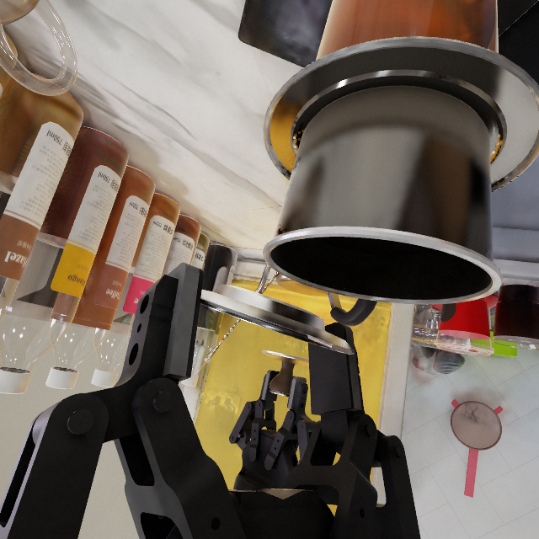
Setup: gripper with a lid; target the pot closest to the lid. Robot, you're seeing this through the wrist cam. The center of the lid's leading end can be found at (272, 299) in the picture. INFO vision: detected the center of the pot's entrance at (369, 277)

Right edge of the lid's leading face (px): (325, 317)
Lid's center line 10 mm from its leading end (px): (264, 323)
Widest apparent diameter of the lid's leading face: 110 px
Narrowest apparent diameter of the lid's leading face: 4 px
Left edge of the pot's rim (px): (269, 260)
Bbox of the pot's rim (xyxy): [269, 237, 492, 303]
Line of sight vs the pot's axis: 75°
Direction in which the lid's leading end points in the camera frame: [0.33, -0.94, 0.11]
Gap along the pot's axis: 10.1 mm
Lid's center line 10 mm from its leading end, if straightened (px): (267, 323)
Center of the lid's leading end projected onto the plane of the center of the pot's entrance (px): (277, 275)

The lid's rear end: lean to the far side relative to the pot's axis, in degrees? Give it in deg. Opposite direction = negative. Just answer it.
6

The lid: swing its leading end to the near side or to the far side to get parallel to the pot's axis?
Far side

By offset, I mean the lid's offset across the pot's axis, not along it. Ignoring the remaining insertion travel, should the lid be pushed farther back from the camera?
No.

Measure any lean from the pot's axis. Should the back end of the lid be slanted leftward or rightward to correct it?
It should be slanted rightward.

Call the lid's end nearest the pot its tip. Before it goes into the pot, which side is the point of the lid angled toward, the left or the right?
It's angled toward the right.

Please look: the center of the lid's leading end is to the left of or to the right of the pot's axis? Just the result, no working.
Left

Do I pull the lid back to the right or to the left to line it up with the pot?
right
